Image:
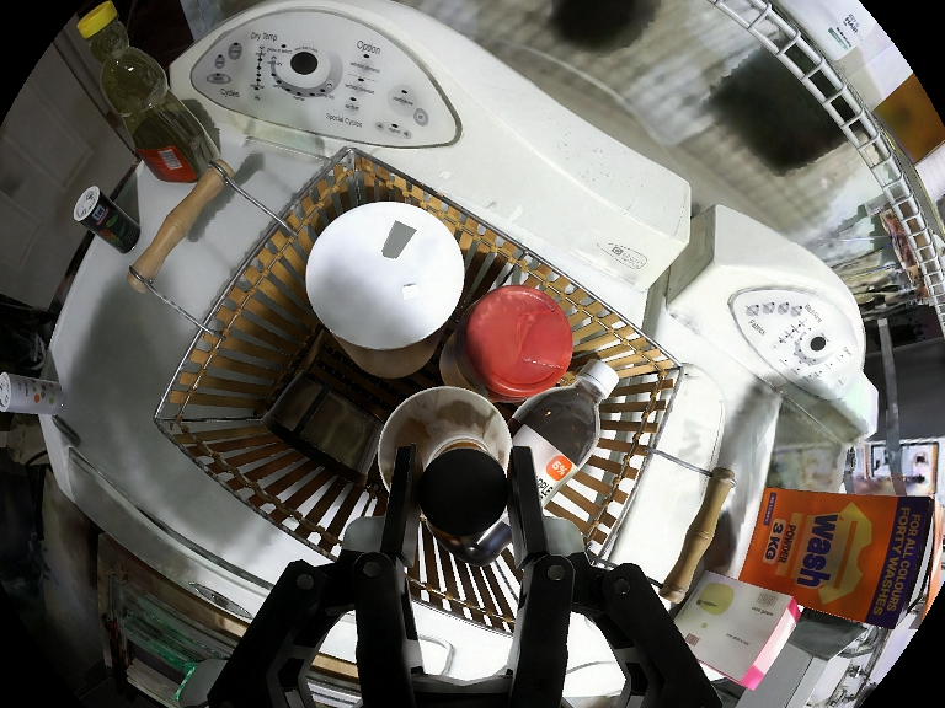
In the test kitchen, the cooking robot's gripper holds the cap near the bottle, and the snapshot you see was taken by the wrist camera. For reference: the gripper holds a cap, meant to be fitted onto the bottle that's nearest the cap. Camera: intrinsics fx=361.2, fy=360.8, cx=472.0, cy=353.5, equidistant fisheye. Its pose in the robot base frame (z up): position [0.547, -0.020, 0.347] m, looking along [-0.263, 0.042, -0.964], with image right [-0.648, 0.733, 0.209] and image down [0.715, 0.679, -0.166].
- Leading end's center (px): (465, 487)
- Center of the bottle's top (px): (463, 472)
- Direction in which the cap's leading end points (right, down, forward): [0.01, 0.24, 0.97]
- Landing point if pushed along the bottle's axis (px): (462, 485)
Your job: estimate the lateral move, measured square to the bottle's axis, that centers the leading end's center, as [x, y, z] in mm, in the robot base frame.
[-3.8, -2.8, 0.0]
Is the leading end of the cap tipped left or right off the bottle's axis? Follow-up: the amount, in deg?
Right, 13°
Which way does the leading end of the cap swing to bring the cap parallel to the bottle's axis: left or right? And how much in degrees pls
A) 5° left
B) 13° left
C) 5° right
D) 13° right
B
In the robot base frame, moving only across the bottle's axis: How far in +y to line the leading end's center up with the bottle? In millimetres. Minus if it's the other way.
-2.8
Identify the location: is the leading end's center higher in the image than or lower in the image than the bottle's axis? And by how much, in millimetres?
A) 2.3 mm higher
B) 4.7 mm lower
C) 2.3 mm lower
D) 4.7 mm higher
B
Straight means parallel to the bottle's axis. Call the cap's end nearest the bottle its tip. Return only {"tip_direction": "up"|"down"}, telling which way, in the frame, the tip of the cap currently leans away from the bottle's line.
{"tip_direction": "down"}
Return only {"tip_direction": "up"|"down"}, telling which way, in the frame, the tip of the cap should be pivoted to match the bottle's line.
{"tip_direction": "up"}
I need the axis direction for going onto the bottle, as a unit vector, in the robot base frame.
[0.00, 0.00, -1.00]
